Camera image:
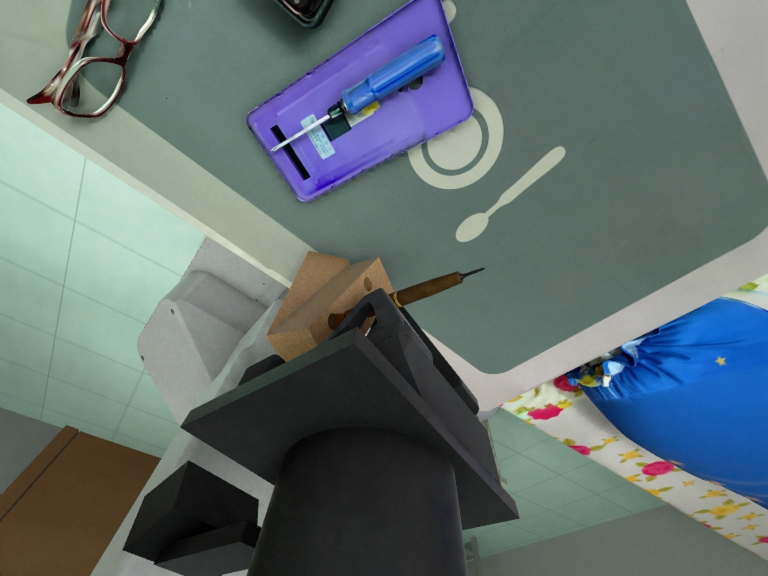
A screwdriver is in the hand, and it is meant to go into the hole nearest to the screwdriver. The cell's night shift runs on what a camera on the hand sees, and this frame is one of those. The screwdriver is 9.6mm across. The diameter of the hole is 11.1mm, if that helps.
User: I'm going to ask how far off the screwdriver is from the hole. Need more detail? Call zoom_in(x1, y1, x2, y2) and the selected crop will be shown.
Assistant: zoom_in(270, 290, 370, 390)
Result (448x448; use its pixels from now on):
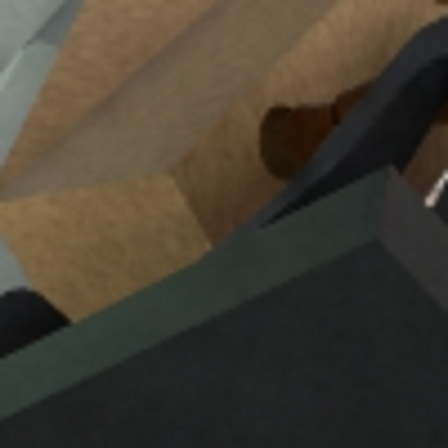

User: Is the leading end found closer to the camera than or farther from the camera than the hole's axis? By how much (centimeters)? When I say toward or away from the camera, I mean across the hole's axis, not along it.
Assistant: farther, 0.2 cm

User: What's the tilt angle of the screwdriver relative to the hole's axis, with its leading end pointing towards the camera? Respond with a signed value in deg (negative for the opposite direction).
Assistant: -1

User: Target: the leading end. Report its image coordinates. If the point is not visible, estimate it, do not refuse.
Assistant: (306, 138)

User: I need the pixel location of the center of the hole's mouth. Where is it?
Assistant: (284, 143)

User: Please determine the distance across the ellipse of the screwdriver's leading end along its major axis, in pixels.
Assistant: 67 px

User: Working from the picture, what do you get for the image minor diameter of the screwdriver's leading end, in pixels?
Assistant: 44 px

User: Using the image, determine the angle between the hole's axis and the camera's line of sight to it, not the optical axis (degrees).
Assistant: 49°

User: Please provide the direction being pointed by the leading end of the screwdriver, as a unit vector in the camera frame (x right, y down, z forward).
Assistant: [-0.80, 0.31, 0.51]

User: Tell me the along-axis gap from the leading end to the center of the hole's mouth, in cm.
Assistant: 0.3 cm

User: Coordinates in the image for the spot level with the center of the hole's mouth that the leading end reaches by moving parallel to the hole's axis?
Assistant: (291, 140)
